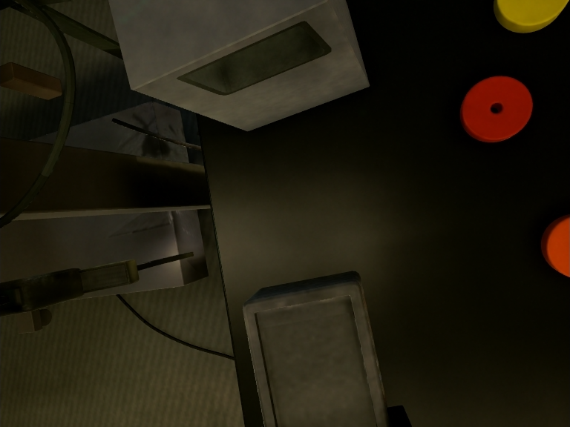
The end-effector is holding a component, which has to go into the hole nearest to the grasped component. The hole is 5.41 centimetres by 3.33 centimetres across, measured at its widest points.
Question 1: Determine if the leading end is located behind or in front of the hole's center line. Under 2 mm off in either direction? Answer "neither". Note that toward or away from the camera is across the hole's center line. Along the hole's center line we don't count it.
Behind

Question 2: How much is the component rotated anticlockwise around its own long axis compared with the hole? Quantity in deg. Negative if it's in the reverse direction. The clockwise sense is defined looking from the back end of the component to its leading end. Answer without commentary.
-14.1

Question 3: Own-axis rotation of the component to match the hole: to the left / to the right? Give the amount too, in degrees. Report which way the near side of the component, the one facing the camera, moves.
Left, 14.1 degrees

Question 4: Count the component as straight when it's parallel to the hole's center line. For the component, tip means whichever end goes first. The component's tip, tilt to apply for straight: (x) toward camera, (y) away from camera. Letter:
y

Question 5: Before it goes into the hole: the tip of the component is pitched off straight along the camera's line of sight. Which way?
Toward the lens

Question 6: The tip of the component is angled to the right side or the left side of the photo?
It is angled to the right side.

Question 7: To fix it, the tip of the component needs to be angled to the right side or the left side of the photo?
It needs to be angled to the left side.
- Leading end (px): (303, 284)
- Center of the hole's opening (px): (257, 64)
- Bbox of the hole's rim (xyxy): [184, 22, 325, 95]
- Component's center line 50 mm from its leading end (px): (326, 399)
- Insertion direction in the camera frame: [-0.26, -0.97, 0.04]
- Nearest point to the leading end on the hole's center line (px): (316, 282)
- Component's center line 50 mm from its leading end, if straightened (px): (333, 399)
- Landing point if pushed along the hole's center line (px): (246, 71)
